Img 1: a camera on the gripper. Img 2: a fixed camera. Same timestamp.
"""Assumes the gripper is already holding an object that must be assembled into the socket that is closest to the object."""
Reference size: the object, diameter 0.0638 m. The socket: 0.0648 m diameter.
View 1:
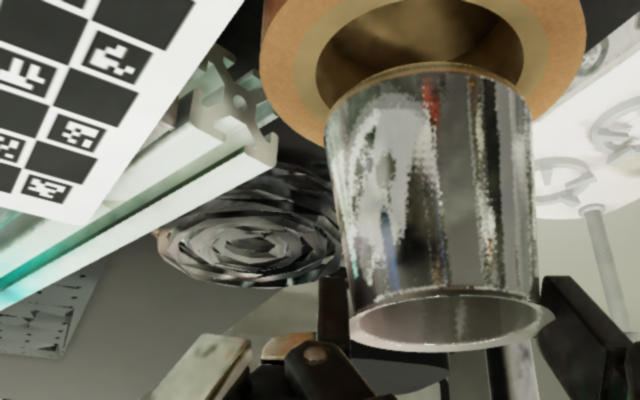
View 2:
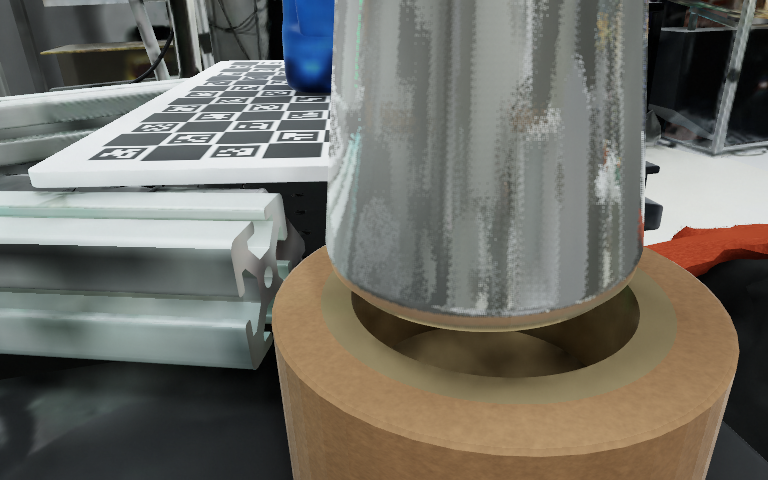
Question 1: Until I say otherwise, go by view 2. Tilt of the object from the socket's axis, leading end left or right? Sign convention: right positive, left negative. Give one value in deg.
1
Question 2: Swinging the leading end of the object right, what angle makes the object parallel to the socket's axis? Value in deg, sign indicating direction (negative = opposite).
-1
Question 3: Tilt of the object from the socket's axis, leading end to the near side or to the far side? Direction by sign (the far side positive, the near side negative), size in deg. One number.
1
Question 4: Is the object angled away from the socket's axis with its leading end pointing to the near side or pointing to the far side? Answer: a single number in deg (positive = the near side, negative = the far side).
-1
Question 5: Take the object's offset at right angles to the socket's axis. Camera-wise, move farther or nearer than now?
Farther
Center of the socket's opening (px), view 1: (417, 77)
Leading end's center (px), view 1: (423, 118)
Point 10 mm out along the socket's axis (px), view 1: (419, 101)
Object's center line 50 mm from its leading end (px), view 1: (436, 265)
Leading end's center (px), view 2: (476, 258)
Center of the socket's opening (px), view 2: (488, 288)
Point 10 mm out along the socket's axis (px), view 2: (490, 250)
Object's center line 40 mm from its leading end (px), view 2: (478, 65)
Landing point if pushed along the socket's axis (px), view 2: (474, 302)
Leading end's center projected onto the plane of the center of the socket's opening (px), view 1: (420, 91)
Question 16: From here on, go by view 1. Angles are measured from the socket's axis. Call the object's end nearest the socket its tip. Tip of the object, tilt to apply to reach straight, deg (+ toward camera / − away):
-2°
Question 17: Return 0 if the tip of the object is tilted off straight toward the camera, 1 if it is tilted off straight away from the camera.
0
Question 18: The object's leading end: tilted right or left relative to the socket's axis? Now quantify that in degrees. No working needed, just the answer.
0°
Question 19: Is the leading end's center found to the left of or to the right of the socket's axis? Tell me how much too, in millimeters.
Right, 0.7 mm
